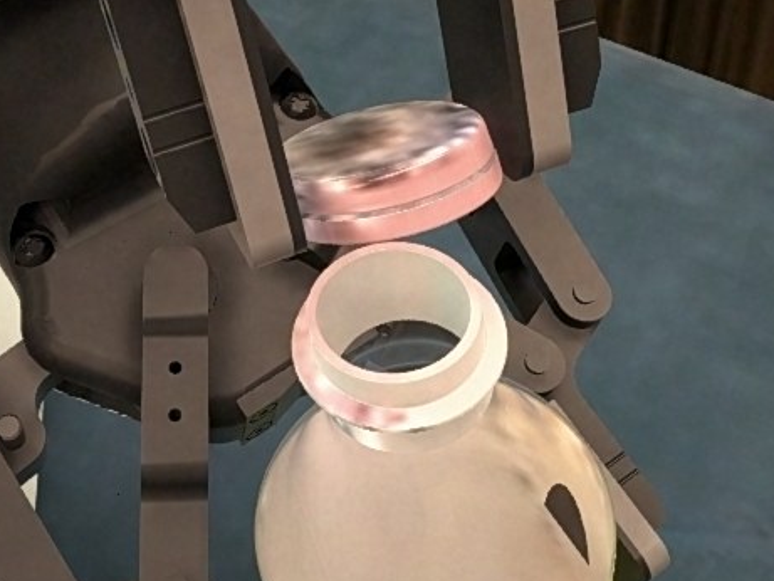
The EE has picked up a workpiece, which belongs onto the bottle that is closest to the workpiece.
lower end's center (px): (391, 196)
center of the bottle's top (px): (393, 308)
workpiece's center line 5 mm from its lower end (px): (383, 159)
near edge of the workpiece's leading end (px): (386, 241)
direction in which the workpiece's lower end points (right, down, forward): [0.21, 0.92, 0.34]
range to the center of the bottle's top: 17.8 cm
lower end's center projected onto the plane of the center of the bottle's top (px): (399, 309)
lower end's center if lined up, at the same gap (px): (385, 194)
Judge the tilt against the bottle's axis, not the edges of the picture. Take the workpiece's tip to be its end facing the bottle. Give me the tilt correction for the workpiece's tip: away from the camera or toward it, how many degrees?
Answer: Away from the camera, 27°
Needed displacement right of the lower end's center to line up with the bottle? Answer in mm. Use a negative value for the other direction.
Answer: -0.8
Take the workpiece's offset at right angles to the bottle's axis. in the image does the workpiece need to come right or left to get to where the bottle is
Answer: left
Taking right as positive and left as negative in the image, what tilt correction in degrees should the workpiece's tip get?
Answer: -8°
